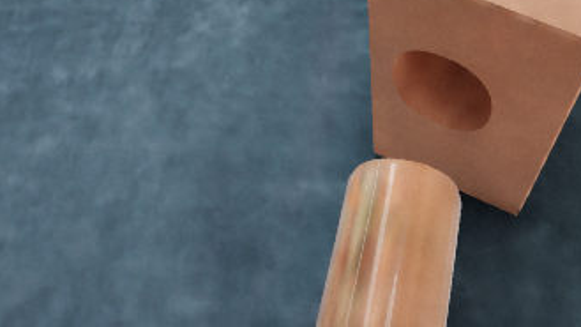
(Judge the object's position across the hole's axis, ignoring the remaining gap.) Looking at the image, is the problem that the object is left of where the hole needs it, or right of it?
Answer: It's right of it.
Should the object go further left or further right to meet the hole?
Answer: left
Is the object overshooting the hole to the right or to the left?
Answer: right
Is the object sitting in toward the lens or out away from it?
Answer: in
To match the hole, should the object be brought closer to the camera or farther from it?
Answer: Farther
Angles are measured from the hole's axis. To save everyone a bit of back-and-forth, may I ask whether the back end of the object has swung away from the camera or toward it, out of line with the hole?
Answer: Toward
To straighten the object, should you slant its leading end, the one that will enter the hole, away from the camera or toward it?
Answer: toward
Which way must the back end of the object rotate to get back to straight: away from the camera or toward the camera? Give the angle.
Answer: Away from the camera, 6°
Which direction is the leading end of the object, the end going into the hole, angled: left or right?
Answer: left
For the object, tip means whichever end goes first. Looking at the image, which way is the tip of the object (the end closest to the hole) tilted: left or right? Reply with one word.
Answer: left
